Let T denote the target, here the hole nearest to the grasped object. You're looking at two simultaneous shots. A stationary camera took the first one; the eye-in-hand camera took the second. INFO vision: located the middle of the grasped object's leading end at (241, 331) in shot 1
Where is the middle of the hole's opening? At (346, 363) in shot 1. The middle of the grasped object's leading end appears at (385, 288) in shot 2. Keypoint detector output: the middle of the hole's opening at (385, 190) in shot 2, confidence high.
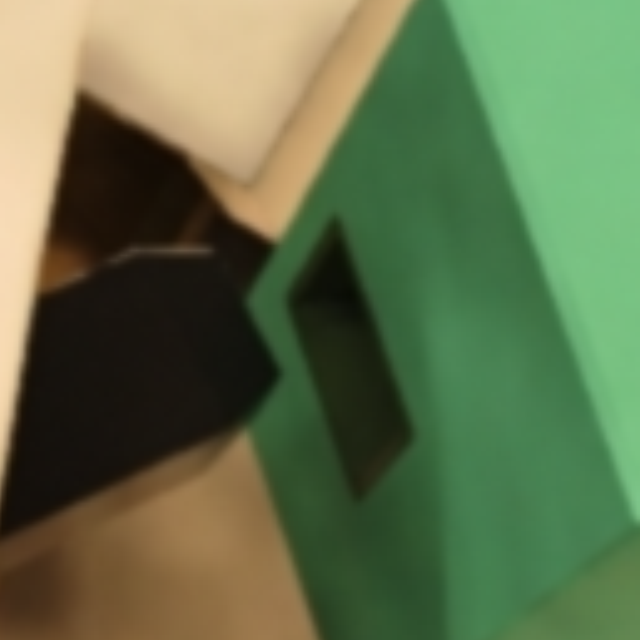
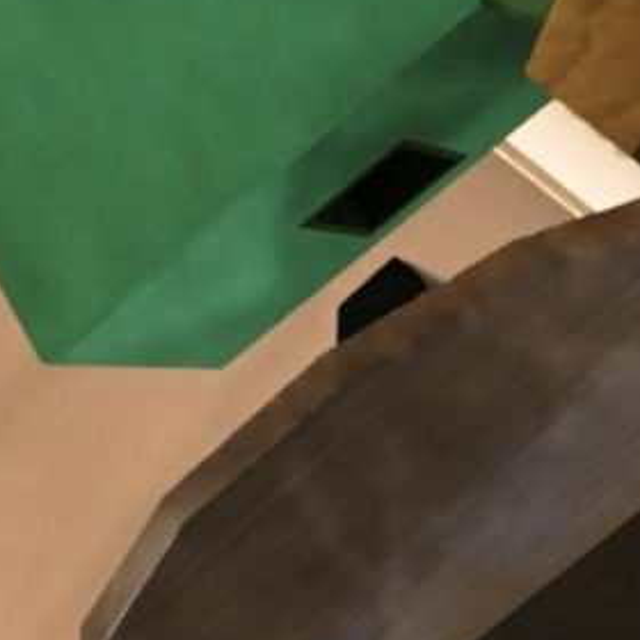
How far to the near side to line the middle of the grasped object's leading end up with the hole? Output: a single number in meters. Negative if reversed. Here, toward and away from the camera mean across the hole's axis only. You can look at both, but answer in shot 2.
0.0035
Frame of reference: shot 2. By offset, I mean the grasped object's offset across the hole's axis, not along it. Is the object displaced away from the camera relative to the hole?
Yes
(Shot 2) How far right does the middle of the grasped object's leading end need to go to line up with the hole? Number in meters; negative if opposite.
0.0045
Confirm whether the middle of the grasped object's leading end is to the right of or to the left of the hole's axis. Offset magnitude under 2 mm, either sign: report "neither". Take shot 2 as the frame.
left
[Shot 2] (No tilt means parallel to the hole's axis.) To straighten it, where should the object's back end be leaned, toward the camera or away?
It should be leaned away from the camera.
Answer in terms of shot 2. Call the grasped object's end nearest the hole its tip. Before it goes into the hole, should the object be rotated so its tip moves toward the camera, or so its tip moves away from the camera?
It should be rotated so its tip moves toward the camera.
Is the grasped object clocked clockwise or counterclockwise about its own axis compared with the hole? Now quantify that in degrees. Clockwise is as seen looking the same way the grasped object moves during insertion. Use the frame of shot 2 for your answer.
clockwise, 2°
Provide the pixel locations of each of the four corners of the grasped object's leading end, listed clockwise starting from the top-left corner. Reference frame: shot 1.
(215, 235), (292, 380), (266, 421), (194, 285)
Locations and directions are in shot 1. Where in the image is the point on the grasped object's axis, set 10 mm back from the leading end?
(64, 415)
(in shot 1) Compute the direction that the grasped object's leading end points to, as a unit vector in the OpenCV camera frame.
[0.89, -0.44, 0.14]
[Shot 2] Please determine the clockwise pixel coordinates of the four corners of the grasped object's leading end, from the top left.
(326, 308), (393, 248), (441, 269), (377, 326)
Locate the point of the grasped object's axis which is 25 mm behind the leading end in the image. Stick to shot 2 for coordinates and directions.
(524, 511)
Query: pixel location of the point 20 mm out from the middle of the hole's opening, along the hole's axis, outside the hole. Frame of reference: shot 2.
(501, 377)
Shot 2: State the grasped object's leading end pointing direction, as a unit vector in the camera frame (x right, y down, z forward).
[-0.51, -0.73, 0.45]
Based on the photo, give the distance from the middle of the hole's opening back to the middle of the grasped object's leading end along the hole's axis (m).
0.0066 m
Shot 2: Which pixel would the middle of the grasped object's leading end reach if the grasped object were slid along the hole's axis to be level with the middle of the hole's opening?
(348, 229)
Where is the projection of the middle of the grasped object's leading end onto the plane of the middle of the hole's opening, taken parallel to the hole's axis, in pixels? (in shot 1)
(362, 299)
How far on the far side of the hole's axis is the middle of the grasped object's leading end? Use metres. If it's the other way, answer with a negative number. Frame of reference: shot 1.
-0.0049
